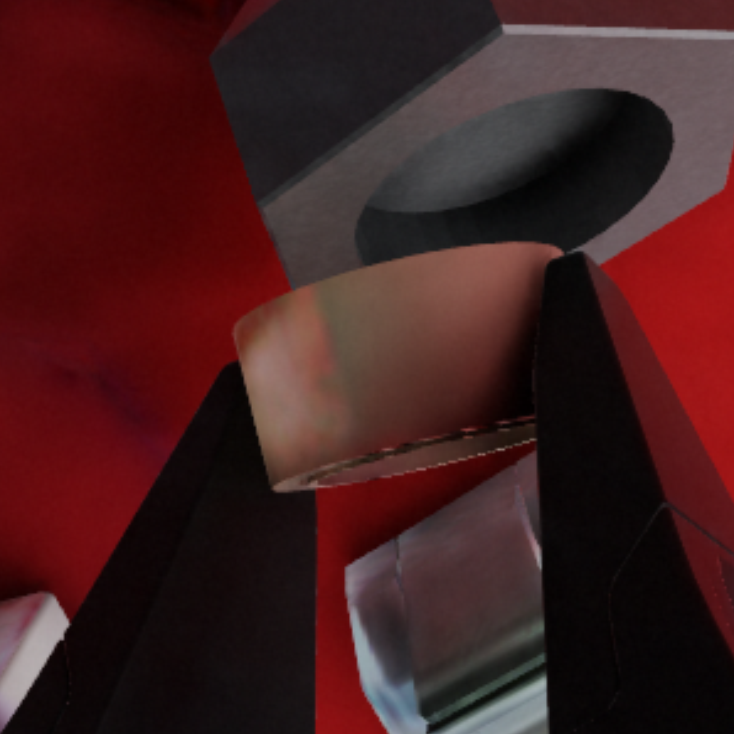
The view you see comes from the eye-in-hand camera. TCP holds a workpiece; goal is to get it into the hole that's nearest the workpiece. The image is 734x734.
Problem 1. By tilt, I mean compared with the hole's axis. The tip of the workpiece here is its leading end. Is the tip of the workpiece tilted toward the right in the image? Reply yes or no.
yes
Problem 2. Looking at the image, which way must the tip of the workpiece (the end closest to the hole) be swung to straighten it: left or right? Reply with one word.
left
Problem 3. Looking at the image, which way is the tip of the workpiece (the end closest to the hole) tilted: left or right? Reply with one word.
right
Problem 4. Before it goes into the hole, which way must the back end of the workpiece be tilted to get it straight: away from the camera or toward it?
The back end must be tilted 13.1° toward the camera.
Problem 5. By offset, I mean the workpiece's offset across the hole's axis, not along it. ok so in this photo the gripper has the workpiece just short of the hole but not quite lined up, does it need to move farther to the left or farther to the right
farther to the right
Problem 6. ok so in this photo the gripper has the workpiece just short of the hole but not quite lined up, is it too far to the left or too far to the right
too far to the left
